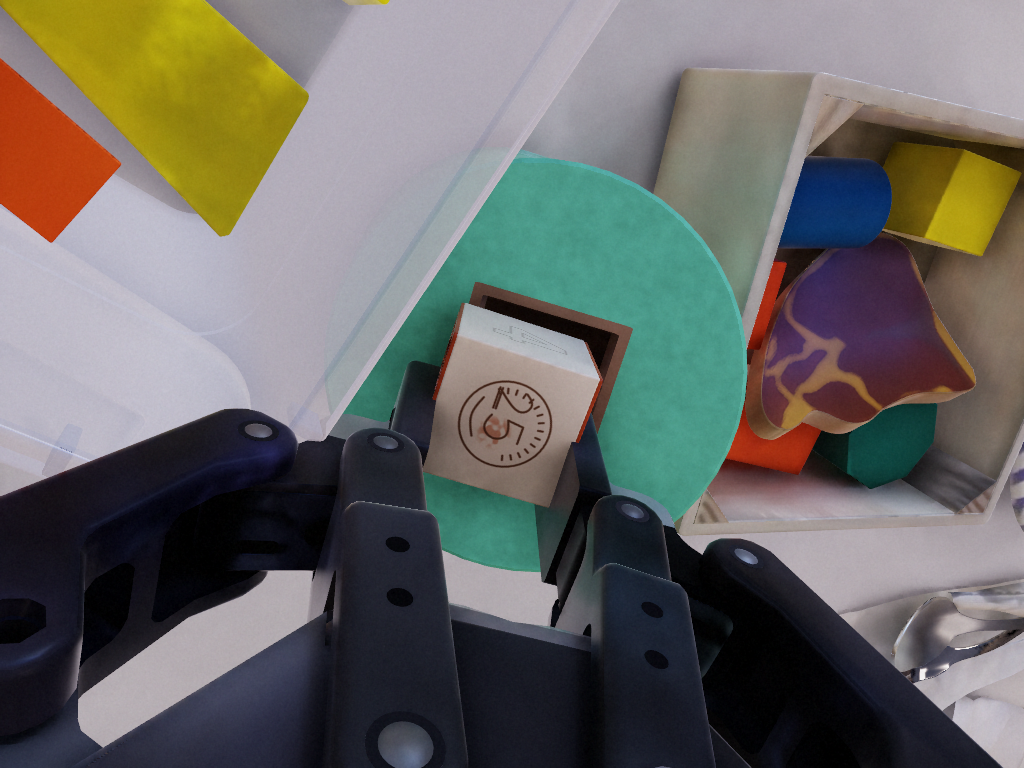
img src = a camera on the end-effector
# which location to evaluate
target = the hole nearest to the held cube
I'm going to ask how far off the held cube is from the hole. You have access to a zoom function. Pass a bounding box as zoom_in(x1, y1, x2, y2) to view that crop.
zoom_in(390, 200, 780, 590)
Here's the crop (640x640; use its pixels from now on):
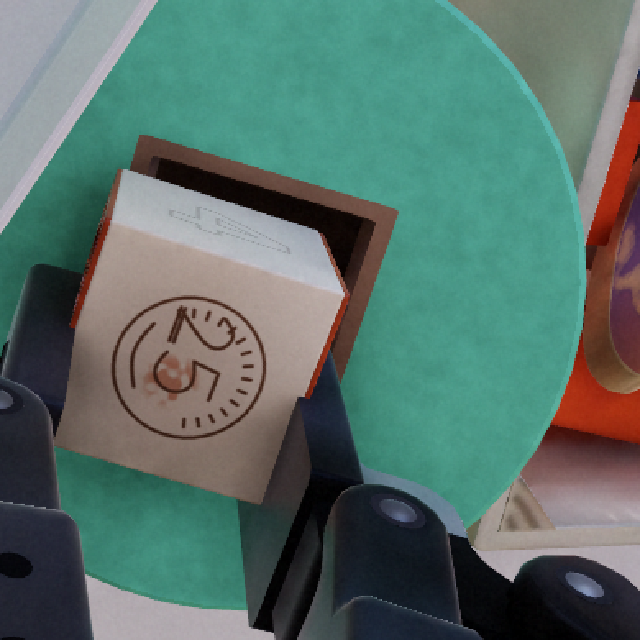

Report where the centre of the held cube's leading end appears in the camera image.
(187, 294)

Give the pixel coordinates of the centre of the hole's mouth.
(231, 292)

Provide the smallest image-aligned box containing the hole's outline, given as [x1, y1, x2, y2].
[92, 153, 376, 426]

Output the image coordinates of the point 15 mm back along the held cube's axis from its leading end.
(190, 329)

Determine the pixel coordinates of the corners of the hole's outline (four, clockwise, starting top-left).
(150, 153), (376, 221), (309, 426), (92, 361)

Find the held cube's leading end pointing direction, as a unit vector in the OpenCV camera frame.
[-0.03, -0.30, 0.95]

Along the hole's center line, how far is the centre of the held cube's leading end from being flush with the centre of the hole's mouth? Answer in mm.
Hard to tell from nearly end-on: roughly 0 to 7 mm. A side view would settle it.

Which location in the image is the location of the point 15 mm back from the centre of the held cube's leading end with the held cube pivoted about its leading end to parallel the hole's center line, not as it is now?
(178, 320)

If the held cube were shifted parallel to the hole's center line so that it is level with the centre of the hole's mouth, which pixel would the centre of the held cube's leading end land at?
(189, 290)

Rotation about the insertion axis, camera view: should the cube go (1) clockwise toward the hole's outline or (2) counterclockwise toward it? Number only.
2

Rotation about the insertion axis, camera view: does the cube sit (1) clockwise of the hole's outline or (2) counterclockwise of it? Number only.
1

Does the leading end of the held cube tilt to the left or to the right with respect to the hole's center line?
left

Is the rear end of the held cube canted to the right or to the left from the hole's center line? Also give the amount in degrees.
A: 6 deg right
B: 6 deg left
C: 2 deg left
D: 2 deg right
A

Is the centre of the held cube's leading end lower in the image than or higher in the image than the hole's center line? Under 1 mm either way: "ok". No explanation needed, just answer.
ok

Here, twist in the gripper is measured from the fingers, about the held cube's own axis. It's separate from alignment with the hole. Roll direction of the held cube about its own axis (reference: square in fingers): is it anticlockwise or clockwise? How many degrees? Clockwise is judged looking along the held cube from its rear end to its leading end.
1 deg clockwise

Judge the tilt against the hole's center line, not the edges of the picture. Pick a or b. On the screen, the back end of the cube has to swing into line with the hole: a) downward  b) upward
b

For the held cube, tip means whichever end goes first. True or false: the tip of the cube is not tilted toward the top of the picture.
False
